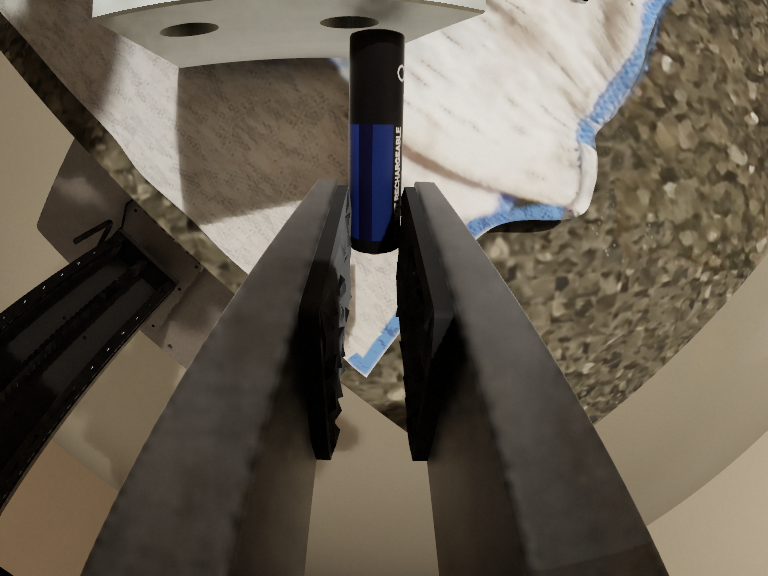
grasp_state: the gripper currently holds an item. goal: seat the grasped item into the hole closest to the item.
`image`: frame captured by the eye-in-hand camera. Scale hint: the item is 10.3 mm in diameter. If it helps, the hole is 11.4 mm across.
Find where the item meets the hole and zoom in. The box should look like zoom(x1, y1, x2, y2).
zoom(240, 0, 540, 300)
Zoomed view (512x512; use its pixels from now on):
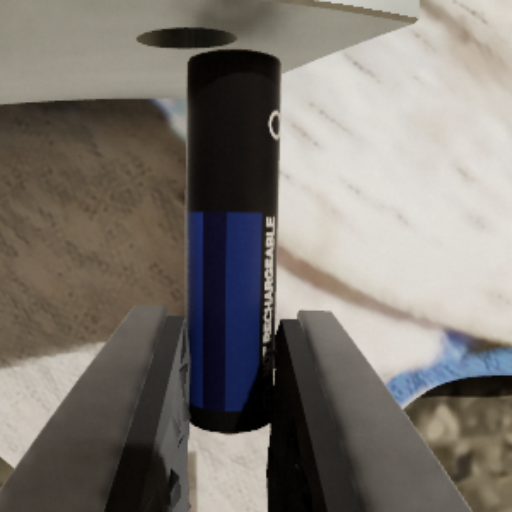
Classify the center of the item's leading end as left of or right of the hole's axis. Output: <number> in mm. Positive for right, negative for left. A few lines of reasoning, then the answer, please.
Leading end at (234,55), hole at (186,38)
Gap along the axis ≈ 2.7 mm
Pushed straight in, it lands at (235,33)
Its miss has a component of 48.3 px right
Scale that way ≈ 9.0 px/mm
Offset = 48.3 / 9.0 = 5.4 mm
=> 5.4
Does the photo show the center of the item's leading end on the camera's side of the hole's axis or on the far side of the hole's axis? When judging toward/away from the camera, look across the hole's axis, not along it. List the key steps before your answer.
Leading end at (234,55), hole at (186,38)
Gap along the axis ≈ 2.7 mm
Pushed straight in, it lands at (235,33)
Its miss has a component of 5.8 px towards the camera
Scale that way ≈ 1.92 px/mm
Offset = 5.8 / 1.92 = 3.0 mm
=> Camera's side
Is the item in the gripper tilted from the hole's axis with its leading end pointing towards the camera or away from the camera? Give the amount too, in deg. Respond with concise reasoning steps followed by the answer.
If it were straight, the item would be seen about 78° from end-on
It's seen about 78° from end-on
Its tail end leans 78 - 78 = 0°
=> 0°
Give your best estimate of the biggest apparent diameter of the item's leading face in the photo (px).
94 px
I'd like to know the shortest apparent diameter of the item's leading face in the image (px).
19 px
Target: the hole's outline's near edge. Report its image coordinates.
(185,27)
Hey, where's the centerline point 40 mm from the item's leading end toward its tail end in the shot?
(229,397)
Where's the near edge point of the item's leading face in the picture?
(236,45)
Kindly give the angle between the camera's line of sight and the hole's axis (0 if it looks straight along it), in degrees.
77°
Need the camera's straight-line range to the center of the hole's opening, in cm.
8.2 cm
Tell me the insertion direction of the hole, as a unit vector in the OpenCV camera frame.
[0.01, -0.90, -0.43]
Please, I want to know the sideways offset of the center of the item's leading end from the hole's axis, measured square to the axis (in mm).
6.1 mm
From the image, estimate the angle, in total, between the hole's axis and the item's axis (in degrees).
1°
